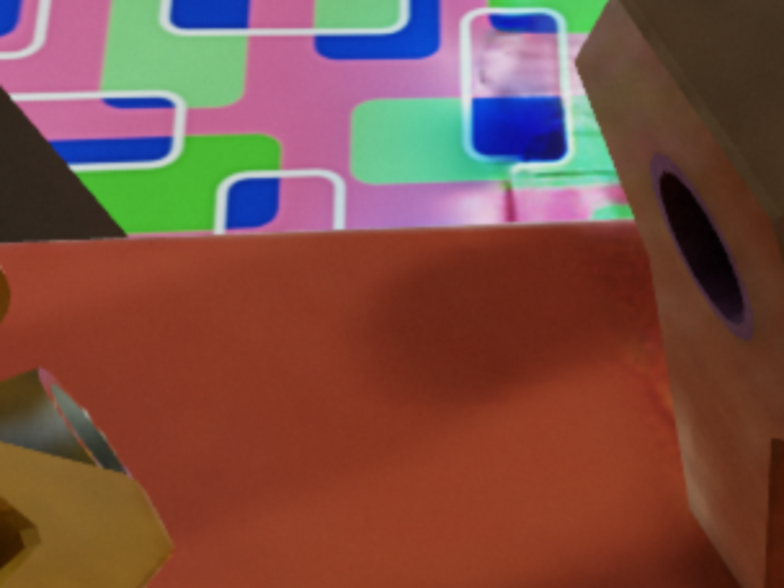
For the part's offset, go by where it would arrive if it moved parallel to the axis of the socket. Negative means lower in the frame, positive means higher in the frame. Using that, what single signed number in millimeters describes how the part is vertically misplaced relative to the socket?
+3.3 mm

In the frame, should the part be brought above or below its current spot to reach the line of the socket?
Below

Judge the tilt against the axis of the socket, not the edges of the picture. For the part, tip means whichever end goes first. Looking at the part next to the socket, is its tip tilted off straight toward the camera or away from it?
Its tip is tilted off away from the camera.

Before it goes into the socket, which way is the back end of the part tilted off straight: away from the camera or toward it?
The back end is tilted 2° toward the camera.

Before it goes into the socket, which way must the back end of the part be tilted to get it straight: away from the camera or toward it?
The back end must be tilted 2° away from the camera.
